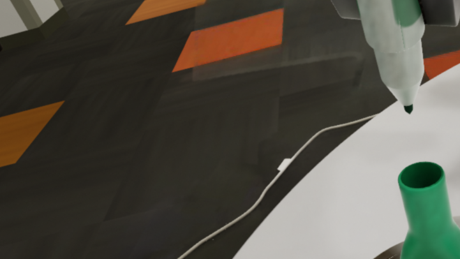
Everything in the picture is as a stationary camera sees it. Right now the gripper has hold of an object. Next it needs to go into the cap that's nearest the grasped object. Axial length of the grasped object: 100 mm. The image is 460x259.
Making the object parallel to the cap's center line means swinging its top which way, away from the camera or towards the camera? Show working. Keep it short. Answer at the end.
If it were straight, the object would be seen about 59° from end-on
It's seen about 36° from end-on
Its top leans 59 - 36 = 23° towards the camera, so its lower end points away from the camera
Final answer: Away

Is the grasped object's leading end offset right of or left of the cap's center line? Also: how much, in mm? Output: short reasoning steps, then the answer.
Lower end at x=409, y=114, cap at x=420, y=175
Gap along the axis ≈ 16.0 mm
Pushed straight in, it lands at x=421, y=173
Its miss has a component of 1.1 px right
Scale that way ≈ 4.44 px/mm
Offset = 1.1 / 4.44 = 0.2 mm
Final answer: Right, 0.2 mm
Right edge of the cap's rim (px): x=441, y=171
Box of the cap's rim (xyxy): [400, 162, 441, 188]
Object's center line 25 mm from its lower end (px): x=394, y=30
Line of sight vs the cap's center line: 53°
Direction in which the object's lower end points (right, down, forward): [0.22, 0.51, 0.83]
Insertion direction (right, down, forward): [0.24, 0.80, 0.54]
